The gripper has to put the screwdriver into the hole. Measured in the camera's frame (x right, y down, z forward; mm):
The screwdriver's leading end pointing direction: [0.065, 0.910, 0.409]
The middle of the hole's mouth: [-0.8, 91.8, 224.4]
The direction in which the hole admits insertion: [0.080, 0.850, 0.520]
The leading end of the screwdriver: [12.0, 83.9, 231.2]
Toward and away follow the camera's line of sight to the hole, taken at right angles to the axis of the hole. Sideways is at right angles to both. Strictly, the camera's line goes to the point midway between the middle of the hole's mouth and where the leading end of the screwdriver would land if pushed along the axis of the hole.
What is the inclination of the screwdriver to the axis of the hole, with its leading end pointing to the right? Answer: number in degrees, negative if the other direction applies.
-1.3
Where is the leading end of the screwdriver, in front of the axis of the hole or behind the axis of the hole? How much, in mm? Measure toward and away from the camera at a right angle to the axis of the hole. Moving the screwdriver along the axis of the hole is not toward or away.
9.0 mm behind
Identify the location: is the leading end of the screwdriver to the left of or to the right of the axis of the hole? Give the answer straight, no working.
Right
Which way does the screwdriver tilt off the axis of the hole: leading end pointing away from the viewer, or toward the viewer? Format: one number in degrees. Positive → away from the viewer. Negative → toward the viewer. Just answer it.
-7.2
